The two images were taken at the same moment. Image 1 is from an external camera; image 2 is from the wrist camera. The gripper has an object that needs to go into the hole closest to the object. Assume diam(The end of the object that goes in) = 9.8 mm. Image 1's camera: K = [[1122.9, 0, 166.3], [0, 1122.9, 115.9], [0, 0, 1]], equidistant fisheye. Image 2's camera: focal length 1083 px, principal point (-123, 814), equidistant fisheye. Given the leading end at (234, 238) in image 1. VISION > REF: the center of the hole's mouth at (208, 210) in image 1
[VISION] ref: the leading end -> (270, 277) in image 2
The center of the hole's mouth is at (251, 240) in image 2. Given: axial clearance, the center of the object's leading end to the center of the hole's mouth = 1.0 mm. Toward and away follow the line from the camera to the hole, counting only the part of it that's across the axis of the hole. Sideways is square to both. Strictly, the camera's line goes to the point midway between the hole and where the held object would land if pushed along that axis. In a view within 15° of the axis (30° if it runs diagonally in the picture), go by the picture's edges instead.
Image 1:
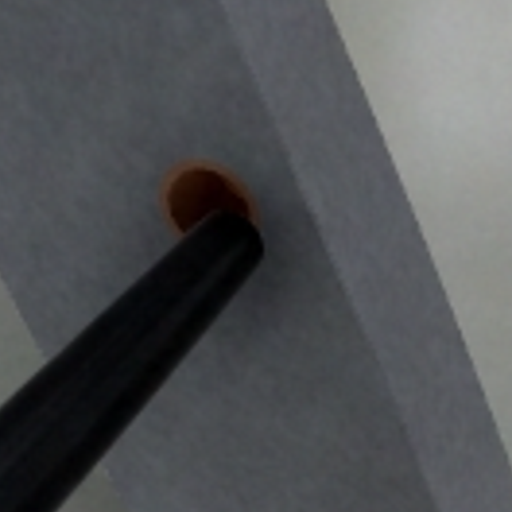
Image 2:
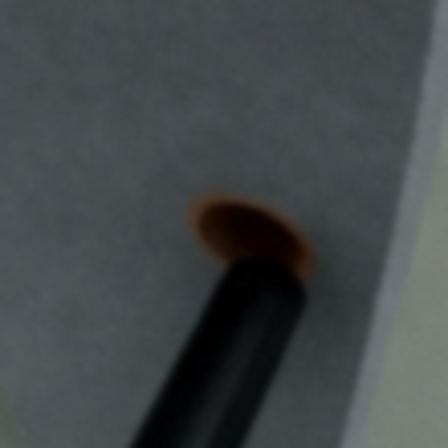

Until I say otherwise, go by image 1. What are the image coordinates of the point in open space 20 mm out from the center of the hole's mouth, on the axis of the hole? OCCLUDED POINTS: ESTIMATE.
(127, 292)
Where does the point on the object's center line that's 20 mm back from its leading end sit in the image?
(154, 325)
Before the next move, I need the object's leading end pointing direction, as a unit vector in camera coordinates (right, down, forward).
[0.49, -0.41, 0.77]
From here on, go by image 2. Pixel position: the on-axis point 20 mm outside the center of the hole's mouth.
(177, 393)
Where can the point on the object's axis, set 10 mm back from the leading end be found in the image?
(234, 350)
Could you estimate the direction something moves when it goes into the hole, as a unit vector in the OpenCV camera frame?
[0.46, -0.89, -0.04]
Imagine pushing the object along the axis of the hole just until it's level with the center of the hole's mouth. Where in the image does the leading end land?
(273, 270)
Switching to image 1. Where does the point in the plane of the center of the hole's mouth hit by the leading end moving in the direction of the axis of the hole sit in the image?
(238, 234)
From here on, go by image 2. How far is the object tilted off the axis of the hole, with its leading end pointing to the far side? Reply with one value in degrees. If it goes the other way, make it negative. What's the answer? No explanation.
0
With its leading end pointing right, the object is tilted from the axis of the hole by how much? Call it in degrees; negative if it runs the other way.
1
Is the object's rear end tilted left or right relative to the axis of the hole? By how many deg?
1° left
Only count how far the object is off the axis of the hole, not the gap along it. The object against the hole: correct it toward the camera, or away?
toward the camera
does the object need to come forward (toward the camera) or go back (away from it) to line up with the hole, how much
forward, 3.4 mm
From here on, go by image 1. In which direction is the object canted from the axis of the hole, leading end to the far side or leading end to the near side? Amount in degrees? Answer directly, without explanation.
1° to the near side
